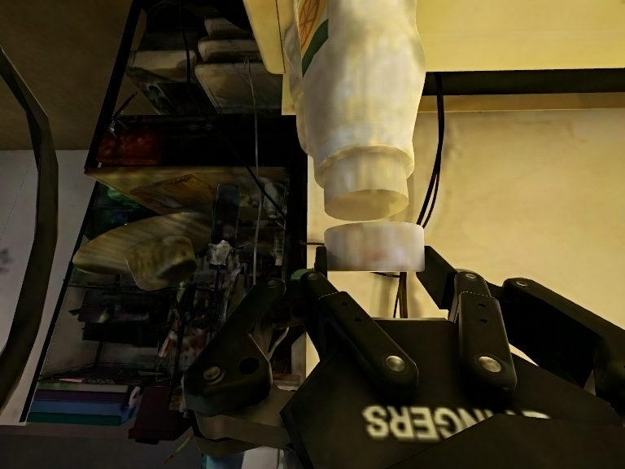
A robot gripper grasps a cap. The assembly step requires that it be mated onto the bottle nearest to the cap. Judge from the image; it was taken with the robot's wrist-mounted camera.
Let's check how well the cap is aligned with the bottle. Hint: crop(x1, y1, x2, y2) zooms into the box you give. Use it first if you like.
crop(260, 130, 420, 290)
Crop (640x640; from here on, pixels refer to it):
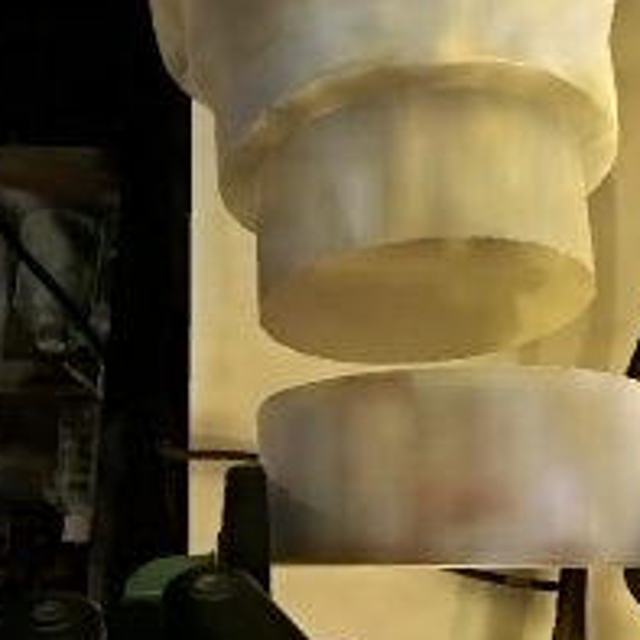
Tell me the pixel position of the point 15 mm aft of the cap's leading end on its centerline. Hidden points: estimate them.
[450, 493]
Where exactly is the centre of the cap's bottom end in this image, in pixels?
[447, 401]
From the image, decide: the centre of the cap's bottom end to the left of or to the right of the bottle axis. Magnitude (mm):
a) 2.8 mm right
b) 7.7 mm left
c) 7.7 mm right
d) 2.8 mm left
a
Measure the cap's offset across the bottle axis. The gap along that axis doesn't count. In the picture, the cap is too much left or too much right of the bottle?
Too much right
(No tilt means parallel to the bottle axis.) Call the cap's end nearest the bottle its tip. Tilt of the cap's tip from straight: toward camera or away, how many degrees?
Toward, 7°
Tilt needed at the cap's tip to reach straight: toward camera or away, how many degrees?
Away, 7°
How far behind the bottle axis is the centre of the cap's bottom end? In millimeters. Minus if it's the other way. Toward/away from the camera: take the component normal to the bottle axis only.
-0.3
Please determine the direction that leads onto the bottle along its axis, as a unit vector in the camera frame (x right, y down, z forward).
[-0.01, -0.96, 0.28]
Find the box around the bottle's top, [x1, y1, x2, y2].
[259, 236, 595, 365]
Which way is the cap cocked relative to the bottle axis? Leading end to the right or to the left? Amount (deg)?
3° right
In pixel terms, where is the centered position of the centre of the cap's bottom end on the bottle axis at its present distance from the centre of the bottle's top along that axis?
[429, 403]
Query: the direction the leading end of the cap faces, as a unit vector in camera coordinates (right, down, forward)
[0.00, -0.99, 0.15]
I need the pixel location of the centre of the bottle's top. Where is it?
[422, 311]
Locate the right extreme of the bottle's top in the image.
[598, 293]
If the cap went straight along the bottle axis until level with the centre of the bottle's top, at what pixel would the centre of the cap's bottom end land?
[439, 308]
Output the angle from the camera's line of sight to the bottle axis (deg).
69
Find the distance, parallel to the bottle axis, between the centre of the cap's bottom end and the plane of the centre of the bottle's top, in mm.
16.0 mm
